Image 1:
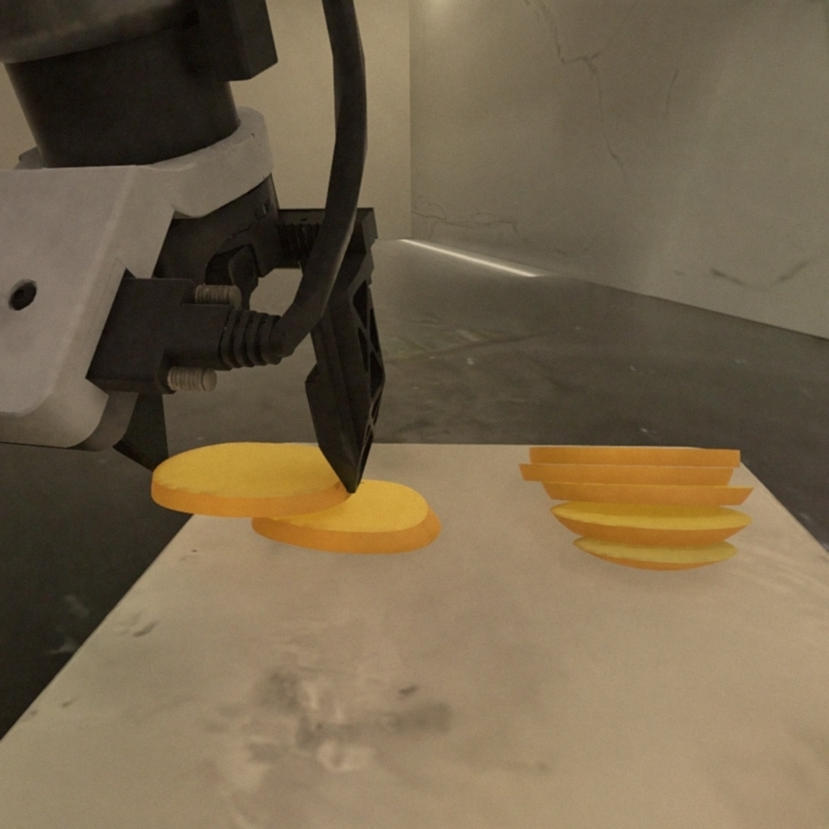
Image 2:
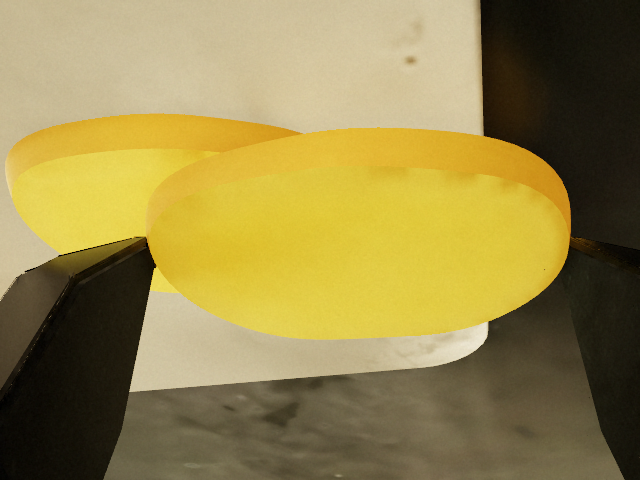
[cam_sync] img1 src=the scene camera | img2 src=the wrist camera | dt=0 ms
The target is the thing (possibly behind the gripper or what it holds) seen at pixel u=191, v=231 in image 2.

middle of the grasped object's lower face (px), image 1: [255, 484]
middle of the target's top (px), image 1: [343, 502]
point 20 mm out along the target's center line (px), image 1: [340, 446]
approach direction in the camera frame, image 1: [0.01, 0.96, 0.29]
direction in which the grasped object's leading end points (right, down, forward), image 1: [0.03, 0.95, 0.31]
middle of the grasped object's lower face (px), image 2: [356, 240]
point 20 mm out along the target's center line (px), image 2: [174, 326]
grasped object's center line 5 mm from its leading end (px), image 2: [357, 263]
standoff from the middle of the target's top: 5.2 mm
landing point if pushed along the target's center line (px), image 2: [356, 217]
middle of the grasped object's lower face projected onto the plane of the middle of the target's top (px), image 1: [256, 498]
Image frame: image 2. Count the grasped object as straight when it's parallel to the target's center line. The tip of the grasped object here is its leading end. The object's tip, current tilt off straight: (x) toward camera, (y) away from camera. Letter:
y
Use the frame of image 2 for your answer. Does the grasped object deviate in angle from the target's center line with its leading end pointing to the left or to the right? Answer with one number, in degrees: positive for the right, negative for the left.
-1
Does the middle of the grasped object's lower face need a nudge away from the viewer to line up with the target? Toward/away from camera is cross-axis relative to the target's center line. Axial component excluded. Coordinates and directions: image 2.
yes
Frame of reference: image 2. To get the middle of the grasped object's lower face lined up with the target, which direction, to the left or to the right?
left
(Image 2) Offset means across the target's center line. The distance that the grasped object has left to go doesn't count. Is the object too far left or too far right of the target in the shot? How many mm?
Right, 29.8 mm
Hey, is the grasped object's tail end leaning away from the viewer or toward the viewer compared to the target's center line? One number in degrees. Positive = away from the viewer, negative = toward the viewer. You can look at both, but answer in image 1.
-1
